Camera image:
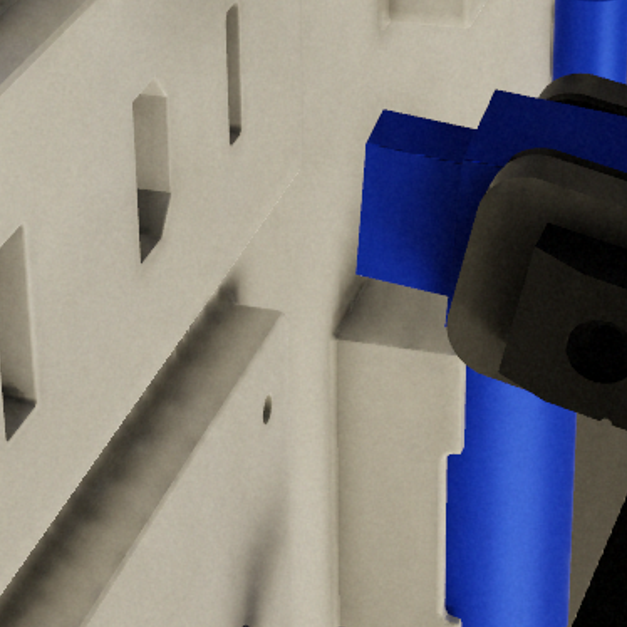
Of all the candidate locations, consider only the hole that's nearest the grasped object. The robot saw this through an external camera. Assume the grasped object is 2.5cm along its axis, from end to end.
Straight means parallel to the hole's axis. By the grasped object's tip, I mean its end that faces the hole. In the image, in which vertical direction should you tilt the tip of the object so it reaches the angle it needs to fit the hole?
Down
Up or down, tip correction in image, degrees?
Down 6°
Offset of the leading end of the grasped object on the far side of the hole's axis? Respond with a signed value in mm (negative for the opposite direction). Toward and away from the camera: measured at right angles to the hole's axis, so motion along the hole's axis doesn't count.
-5
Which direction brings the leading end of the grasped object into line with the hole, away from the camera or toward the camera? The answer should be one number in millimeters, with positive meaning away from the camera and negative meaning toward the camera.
5
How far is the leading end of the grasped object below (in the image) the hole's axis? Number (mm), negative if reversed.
0
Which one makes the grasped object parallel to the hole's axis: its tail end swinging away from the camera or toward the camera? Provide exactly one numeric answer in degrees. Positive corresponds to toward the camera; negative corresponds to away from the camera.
3
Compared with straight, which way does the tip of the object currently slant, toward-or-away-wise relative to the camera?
Toward the camera
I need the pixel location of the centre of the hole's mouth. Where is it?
[154, 164]
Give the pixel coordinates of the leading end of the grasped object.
[372, 187]
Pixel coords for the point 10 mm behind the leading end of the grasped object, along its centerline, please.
[470, 209]
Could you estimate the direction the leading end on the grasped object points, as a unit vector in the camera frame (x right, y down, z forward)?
[-0.93, -0.22, 0.30]
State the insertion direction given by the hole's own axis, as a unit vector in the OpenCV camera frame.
[-0.93, -0.12, 0.36]
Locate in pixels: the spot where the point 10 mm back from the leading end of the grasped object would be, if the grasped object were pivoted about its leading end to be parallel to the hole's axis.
[471, 198]
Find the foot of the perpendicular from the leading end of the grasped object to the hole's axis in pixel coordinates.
[384, 191]
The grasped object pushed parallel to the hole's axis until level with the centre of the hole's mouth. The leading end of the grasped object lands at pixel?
[138, 159]
